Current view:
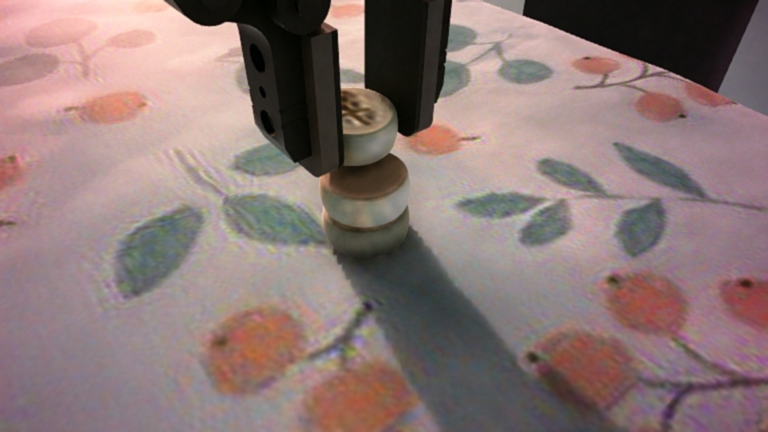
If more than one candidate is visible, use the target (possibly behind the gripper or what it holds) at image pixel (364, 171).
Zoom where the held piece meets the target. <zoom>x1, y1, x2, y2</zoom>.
<zoom>280, 50, 450, 220</zoom>
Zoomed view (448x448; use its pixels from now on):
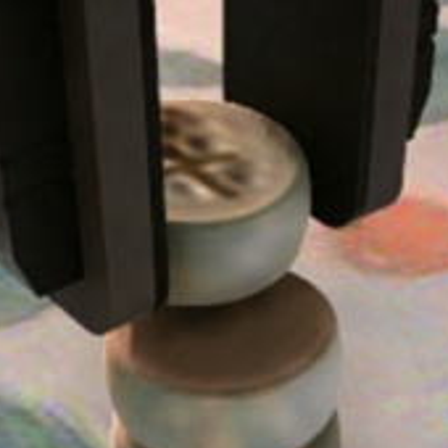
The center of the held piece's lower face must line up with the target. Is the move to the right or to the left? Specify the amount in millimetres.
Right, 3 mm
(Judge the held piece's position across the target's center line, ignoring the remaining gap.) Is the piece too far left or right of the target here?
left
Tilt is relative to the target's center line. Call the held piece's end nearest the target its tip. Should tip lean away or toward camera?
toward
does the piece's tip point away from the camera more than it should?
yes
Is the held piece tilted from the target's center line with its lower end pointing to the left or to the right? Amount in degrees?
Left, 4°
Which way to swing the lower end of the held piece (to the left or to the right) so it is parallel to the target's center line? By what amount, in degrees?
Right, 4°
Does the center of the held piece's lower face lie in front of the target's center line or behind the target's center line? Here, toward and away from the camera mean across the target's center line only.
Behind
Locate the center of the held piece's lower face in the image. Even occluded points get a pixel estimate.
(188, 237)
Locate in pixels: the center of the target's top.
(222, 320)
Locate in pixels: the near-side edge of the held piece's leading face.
(191, 312)
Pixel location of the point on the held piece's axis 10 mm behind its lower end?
(190, 158)
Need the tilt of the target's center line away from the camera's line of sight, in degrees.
53°
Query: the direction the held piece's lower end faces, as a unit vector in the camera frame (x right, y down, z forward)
[-0.06, 0.70, 0.71]
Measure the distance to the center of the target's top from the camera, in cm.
14.5 cm
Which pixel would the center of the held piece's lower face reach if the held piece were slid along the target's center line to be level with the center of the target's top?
(190, 263)
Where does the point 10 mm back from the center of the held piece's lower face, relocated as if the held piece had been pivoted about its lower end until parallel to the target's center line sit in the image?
(183, 154)
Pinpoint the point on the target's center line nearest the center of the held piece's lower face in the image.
(221, 295)
